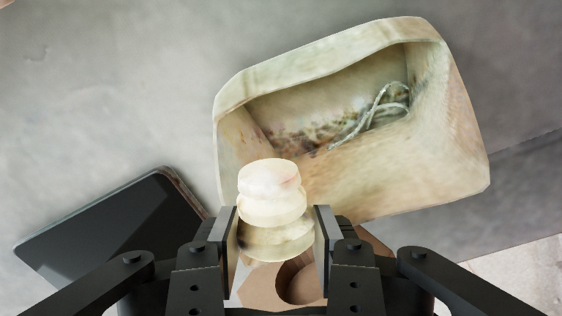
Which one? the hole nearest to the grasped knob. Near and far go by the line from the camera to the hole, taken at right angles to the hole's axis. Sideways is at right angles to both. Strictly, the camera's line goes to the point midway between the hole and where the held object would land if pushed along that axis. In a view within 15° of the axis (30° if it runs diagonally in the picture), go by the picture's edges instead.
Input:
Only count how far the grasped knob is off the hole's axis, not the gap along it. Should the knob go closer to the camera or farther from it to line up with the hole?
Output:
Farther

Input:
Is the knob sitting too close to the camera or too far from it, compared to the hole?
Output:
Too close

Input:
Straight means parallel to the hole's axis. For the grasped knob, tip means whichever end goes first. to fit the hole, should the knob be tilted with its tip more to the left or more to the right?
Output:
right
